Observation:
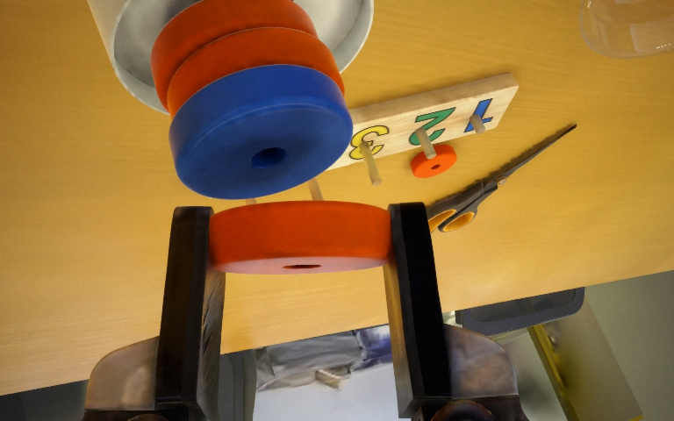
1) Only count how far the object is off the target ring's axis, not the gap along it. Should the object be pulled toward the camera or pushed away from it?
pulled
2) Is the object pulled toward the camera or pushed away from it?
pushed
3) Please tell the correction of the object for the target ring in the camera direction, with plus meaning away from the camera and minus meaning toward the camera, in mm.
-1.9 mm
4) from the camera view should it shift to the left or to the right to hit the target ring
to the left
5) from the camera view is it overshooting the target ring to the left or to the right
to the right
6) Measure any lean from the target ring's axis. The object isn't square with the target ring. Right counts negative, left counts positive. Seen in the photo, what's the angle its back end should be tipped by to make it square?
-16°
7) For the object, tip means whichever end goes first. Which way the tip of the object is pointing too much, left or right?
It points too much to the right.
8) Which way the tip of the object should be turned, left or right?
It should be turned to the left.
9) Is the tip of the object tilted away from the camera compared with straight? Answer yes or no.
no
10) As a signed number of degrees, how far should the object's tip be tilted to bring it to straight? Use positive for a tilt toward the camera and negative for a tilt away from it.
-12°
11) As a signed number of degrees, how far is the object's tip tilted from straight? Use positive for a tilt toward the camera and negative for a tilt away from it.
+12°
